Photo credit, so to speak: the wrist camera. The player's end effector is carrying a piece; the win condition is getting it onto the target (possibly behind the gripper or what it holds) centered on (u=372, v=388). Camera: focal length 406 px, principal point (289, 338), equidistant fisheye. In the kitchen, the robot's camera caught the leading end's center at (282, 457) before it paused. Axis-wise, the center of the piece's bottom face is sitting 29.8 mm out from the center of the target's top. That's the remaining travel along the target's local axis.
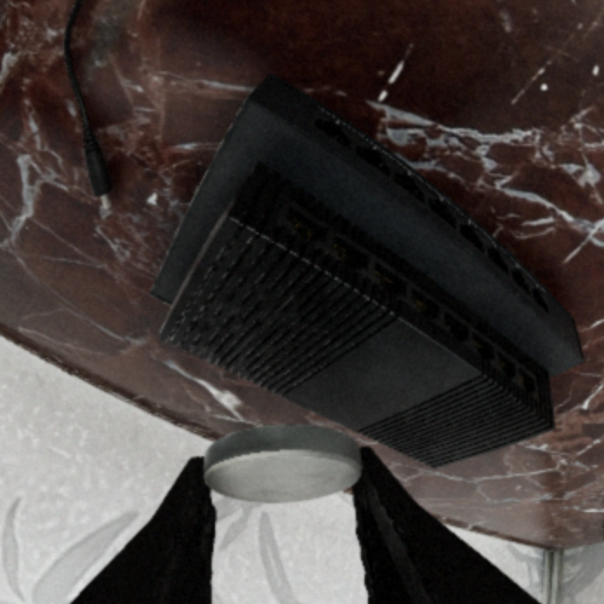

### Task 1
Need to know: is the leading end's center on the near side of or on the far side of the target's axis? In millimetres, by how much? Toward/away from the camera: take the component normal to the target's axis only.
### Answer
far side, 1.3 mm

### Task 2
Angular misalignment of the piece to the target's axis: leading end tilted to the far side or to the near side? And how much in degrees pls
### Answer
far side, 2°

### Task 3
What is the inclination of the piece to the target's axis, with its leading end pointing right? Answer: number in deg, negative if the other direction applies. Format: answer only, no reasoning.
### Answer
-16

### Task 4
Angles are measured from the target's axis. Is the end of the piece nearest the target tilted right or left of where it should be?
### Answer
left
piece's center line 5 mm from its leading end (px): (283, 472)
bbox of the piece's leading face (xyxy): [204, 423, 359, 481]
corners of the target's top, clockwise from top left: (226, 211), (557, 427), (434, 468), (156, 336)
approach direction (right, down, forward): [0.21, -0.78, 0.58]
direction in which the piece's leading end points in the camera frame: [-0.06, -0.78, 0.62]
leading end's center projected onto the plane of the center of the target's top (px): (301, 378)
